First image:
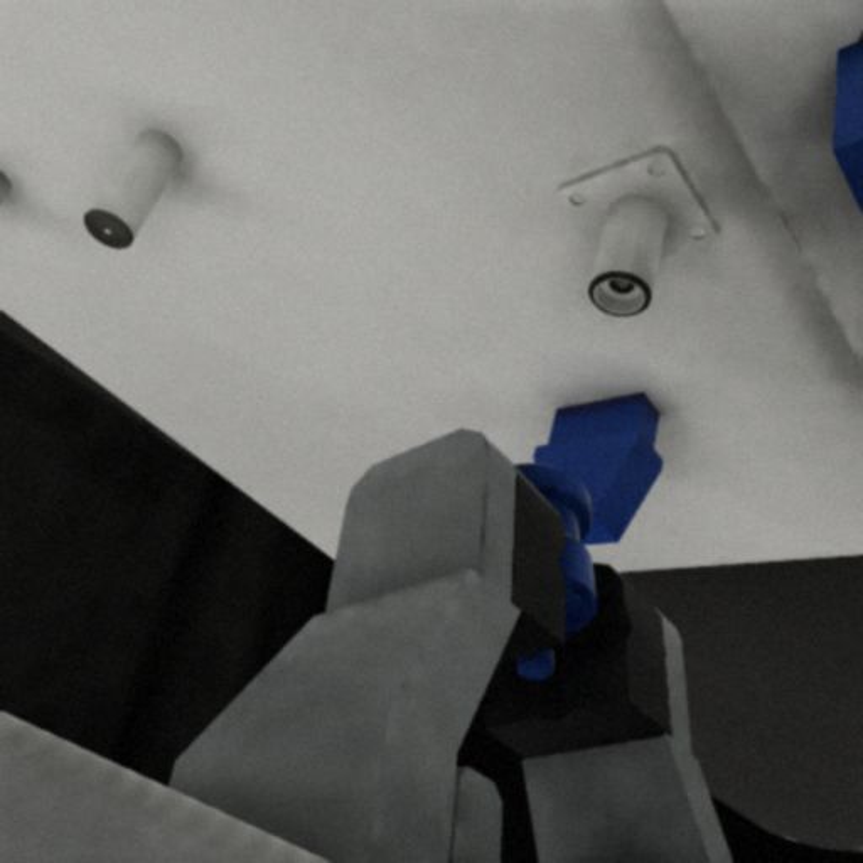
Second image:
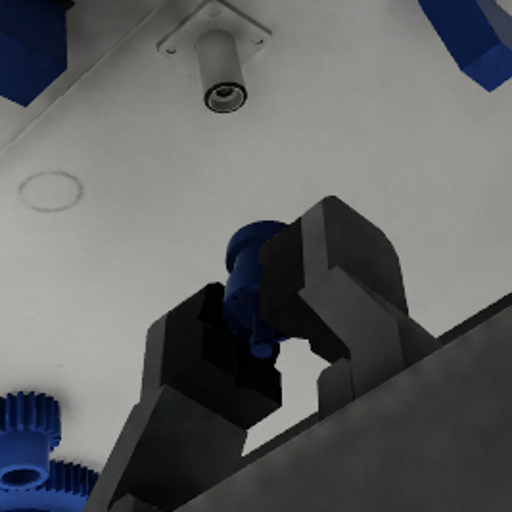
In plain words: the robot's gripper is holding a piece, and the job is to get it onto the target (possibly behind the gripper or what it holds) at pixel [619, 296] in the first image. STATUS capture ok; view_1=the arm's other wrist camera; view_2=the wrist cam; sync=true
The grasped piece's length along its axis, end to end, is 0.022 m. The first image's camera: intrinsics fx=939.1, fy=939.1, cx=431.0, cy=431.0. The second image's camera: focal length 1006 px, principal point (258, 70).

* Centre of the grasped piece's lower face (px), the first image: (526, 501)
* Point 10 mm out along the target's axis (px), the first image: (606, 354)
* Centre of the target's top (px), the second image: (226, 99)
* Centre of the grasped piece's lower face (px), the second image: (269, 251)
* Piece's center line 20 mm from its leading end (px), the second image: (264, 338)
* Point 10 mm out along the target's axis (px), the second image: (233, 137)
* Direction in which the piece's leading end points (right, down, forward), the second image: [0.04, -0.53, 0.85]
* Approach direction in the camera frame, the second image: [-0.17, -0.69, 0.70]
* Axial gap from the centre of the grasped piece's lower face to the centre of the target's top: 32.6 mm
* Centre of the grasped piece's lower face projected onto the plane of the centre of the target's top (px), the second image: (240, 115)
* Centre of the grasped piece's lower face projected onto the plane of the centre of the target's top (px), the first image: (578, 299)
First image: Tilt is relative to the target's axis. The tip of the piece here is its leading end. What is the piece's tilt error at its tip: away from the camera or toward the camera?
The tip is off by 11° away from the camera.
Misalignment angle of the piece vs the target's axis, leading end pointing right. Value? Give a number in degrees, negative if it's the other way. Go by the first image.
-14
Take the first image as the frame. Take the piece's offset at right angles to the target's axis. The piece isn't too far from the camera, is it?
Yes, it is.
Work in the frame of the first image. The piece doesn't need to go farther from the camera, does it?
No, it doesn't.
